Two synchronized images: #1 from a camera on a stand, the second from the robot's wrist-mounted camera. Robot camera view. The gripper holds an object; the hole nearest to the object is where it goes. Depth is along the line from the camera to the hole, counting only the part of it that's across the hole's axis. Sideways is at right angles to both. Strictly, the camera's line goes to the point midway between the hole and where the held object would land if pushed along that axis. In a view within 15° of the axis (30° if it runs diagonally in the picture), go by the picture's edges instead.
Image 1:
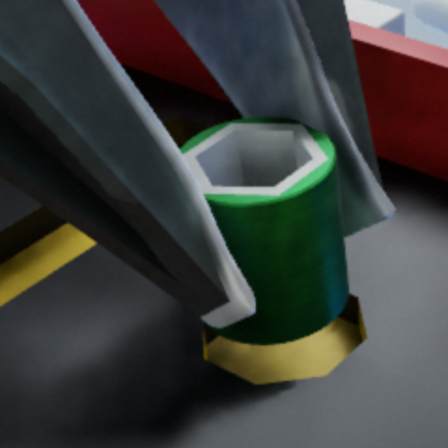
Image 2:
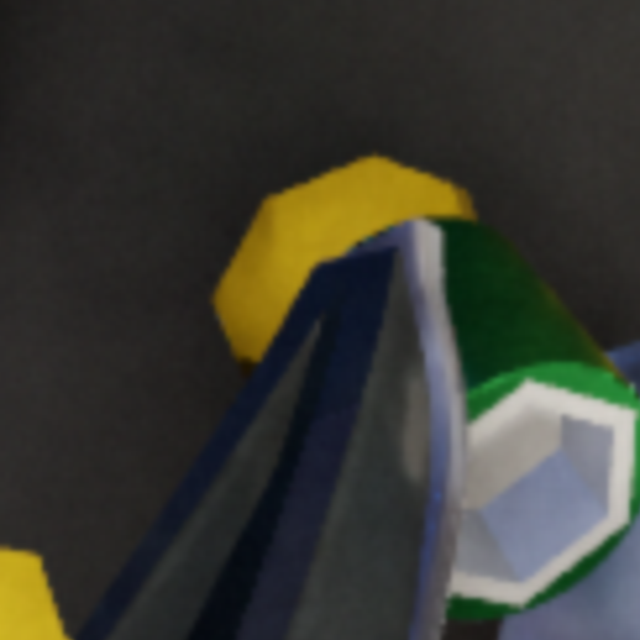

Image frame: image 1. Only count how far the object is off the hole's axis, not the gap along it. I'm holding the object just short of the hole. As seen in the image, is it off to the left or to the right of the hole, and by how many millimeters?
To the left, 1.0 mm
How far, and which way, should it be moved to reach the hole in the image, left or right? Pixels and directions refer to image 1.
1.0 mm right
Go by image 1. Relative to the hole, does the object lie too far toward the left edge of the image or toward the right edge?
It lies too far toward the left edge.
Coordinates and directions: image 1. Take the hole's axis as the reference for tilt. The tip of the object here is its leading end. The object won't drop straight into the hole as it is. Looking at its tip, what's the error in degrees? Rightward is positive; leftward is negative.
+2°
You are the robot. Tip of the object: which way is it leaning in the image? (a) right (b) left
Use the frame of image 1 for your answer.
a
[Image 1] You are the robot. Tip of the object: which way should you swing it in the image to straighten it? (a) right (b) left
b
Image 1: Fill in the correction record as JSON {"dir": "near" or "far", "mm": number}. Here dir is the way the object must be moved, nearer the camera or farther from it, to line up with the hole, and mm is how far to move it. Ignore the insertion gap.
{"dir": "far", "mm": 2.6}
